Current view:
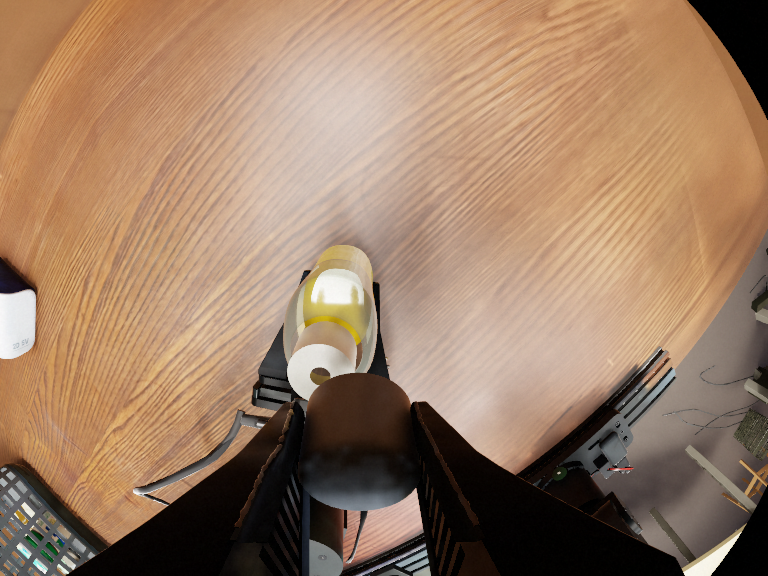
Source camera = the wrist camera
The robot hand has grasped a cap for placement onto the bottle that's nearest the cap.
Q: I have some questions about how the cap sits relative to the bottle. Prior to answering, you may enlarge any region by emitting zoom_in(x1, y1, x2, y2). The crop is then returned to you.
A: zoom_in(230, 250, 500, 520)
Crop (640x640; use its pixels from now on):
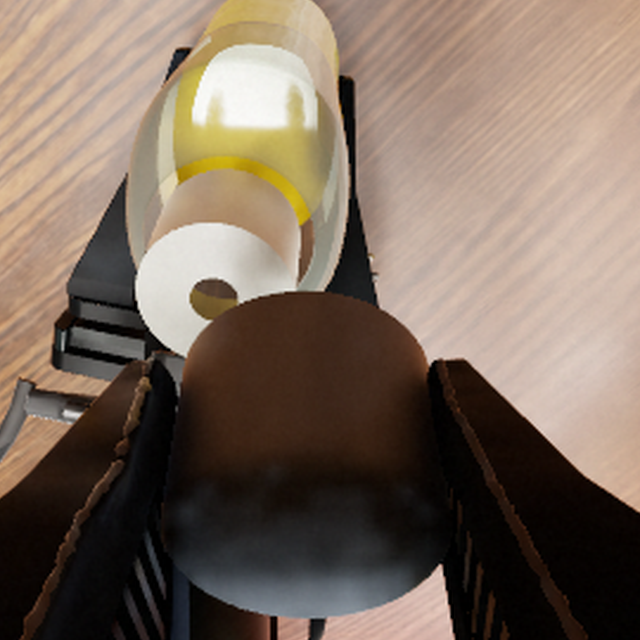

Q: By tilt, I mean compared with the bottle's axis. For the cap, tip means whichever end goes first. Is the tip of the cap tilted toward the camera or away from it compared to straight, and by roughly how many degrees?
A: Toward the camera, 8.4°

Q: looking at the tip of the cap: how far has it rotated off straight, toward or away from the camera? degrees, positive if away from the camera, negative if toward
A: -8.4°

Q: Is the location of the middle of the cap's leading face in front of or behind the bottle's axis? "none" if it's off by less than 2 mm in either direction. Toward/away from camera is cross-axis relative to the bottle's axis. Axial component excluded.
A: in front

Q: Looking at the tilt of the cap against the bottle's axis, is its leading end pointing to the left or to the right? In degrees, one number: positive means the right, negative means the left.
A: -1.2

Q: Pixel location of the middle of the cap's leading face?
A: (306, 389)

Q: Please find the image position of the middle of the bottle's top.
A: (213, 299)

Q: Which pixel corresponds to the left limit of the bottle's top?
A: (133, 287)

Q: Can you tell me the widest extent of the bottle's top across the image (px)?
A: 162

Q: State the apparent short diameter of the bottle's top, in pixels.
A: 138

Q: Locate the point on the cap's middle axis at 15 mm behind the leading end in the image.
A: (306, 475)

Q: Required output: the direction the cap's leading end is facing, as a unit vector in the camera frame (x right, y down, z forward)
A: [-0.05, -0.38, 0.92]

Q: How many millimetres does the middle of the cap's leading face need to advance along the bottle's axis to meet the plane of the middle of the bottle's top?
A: 28.0 mm

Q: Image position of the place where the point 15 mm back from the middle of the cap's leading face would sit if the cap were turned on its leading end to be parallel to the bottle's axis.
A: (306, 461)

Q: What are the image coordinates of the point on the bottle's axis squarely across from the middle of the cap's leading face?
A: (191, 398)

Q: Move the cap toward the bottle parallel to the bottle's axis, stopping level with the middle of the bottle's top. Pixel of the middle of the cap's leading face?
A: (308, 290)

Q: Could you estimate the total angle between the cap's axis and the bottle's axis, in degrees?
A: 8.5
